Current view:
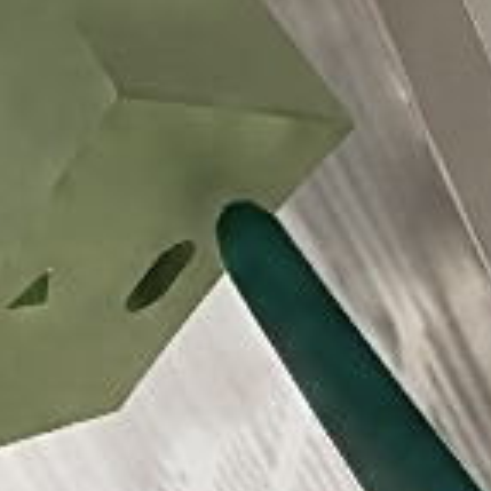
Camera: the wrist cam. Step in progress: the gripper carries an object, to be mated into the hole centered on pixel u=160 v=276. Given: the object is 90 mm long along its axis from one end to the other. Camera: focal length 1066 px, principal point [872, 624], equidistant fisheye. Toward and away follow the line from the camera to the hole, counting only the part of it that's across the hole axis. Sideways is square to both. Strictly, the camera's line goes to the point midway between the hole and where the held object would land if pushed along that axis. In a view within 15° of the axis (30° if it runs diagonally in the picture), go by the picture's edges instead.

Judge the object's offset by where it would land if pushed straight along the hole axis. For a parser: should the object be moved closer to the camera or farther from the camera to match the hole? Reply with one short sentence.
It should be moved farther from the camera.

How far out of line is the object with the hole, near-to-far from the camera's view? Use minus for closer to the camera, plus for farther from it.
-6.2 mm

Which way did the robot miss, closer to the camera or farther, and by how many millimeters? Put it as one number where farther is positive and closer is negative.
-6.2 mm

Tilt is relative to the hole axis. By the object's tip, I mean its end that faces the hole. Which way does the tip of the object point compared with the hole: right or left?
Right

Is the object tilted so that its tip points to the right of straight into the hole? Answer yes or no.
yes

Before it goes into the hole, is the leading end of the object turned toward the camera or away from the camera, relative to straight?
away

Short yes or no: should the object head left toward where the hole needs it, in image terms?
Yes

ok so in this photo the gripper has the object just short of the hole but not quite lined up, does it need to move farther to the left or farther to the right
farther to the left

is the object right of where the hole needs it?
yes
